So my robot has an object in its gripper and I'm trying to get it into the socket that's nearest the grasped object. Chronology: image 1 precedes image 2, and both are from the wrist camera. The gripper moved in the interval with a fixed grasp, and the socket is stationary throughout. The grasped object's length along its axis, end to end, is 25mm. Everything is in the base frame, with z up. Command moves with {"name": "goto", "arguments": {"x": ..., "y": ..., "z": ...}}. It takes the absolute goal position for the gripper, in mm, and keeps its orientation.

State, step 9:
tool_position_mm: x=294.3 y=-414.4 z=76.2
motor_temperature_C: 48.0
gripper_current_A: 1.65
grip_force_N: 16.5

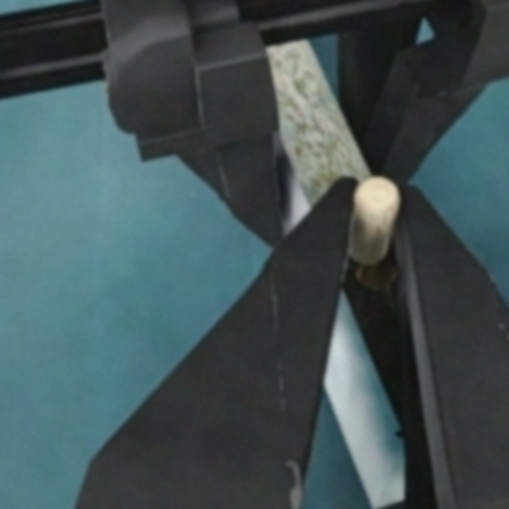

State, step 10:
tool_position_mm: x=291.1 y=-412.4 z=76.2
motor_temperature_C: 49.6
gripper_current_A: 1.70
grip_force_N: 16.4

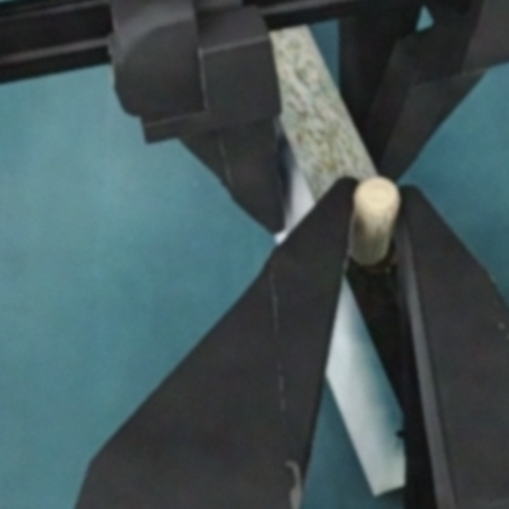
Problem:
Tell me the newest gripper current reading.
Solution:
1.70 A
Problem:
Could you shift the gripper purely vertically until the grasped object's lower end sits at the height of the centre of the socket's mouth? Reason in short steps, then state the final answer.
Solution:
Now at x=291.1 y=-412.4 z=76.2
Move by x=0.0 y=0.0 z=-1.5
x: 291.1 + 0.0 = 291.1
y: -412.4 + 0.0 = -412.4
z: 76.2 - 1.5 = 74.7
Answer: {"name": "goto", "arguments": {"x": 291.1, "y": -412.4, "z": 74.7}}
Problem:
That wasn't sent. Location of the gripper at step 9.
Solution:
x=294.3 y=-414.4 z=76.2
